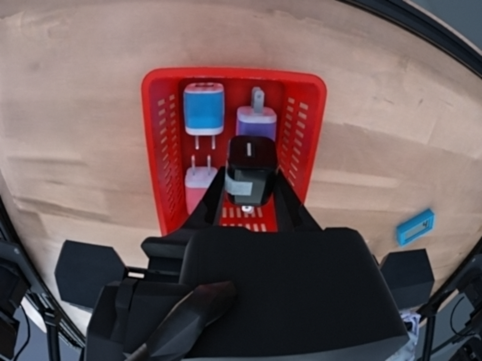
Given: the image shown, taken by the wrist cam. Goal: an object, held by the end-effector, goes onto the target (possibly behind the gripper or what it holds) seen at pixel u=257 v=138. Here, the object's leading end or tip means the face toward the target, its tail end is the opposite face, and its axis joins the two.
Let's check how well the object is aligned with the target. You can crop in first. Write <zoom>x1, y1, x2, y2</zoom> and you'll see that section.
<zoom>190, 60, 310, 180</zoom>
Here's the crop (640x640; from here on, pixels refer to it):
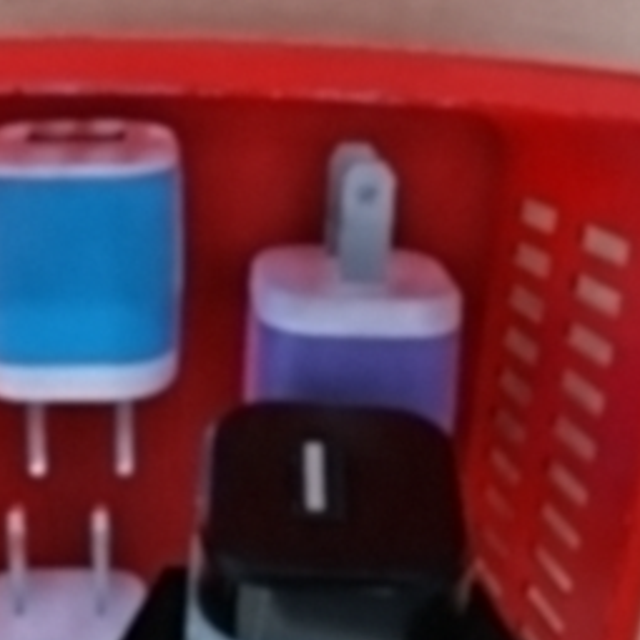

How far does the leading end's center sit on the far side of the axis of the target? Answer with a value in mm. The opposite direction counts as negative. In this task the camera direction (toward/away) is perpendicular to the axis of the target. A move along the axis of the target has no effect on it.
8

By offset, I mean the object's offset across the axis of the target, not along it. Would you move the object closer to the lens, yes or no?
Yes

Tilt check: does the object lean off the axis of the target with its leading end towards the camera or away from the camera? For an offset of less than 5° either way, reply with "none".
towards

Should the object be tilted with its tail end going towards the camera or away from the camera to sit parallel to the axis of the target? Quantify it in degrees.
14° towards

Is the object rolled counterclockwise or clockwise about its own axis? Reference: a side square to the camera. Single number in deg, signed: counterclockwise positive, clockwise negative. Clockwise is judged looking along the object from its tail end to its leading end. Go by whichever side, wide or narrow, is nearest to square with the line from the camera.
-6

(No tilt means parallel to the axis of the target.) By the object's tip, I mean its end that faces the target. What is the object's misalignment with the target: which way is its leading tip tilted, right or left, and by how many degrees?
Right, 8 degrees

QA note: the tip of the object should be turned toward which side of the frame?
Left
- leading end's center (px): (319, 505)
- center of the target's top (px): (360, 416)
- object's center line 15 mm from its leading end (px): (321, 587)
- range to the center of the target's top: 17.8 cm
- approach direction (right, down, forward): [-0.07, -0.53, 0.84]
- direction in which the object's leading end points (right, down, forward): [0.00, -0.75, 0.66]
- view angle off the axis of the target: 24°
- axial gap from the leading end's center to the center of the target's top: 7 mm
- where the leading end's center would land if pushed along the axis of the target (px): (314, 484)
